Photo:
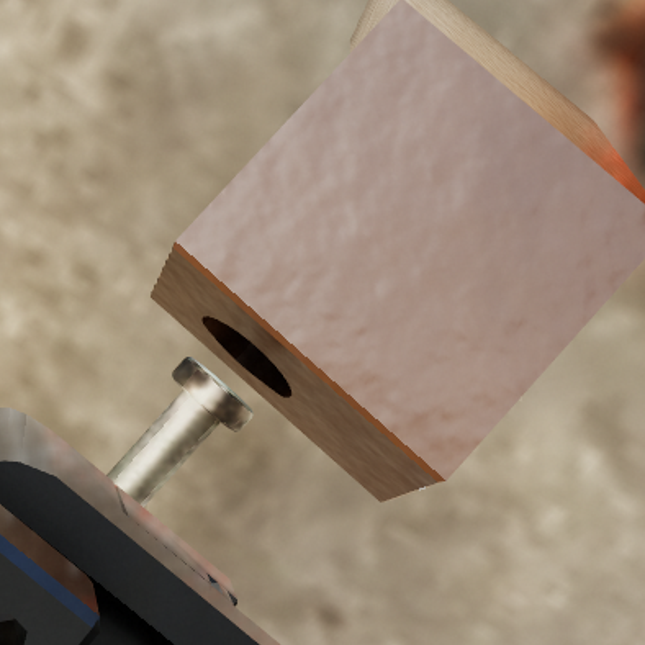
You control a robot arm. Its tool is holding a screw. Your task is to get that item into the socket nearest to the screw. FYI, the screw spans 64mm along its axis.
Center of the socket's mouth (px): (247, 355)
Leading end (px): (222, 383)
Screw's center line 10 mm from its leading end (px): (159, 452)
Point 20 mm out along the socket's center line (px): (122, 492)
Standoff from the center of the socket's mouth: 4.1 mm
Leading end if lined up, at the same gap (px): (222, 383)
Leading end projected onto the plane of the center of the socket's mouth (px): (247, 355)
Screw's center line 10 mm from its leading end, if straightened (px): (159, 451)

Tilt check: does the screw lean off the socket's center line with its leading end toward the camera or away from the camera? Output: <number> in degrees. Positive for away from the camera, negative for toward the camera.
-14.8

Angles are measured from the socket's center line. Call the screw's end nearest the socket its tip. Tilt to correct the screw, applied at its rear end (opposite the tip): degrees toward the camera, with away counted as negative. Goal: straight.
14.8°

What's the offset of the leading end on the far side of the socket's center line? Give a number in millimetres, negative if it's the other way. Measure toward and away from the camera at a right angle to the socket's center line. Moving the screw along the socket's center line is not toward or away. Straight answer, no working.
-0.1
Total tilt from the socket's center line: 14.9°
